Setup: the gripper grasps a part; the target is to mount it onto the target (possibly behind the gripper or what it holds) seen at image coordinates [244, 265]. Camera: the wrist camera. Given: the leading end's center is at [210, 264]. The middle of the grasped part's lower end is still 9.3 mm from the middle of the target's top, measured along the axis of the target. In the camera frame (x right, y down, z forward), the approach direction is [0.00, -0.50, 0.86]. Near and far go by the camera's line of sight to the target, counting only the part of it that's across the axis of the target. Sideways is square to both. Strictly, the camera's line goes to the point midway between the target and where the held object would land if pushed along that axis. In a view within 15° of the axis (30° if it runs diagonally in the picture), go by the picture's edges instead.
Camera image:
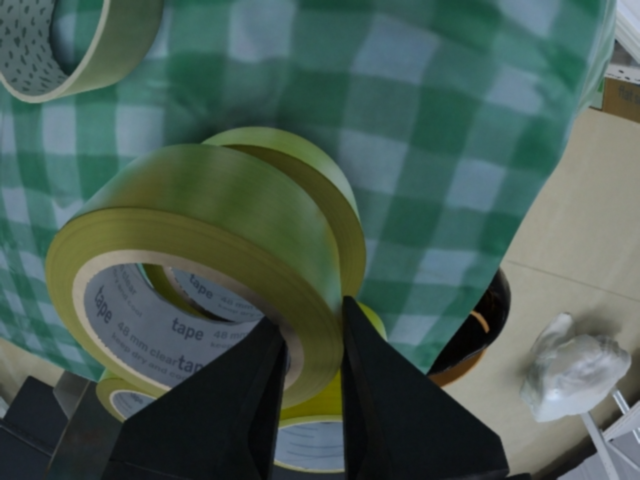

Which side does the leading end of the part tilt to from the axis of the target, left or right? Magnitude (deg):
Left, 2 deg
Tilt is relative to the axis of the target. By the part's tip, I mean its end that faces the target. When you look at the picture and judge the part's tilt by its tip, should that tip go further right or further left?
The tip should go further right.
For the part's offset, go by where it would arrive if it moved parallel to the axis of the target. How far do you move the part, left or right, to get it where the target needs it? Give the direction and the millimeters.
14.0 mm right
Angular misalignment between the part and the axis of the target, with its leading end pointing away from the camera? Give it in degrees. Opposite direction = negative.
-6
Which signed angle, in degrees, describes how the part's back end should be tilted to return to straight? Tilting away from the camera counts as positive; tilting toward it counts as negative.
-6°
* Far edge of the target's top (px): [213, 336]
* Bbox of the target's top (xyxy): [135, 144, 366, 345]
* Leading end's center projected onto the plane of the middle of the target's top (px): [216, 253]
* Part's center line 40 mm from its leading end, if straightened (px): [180, 331]
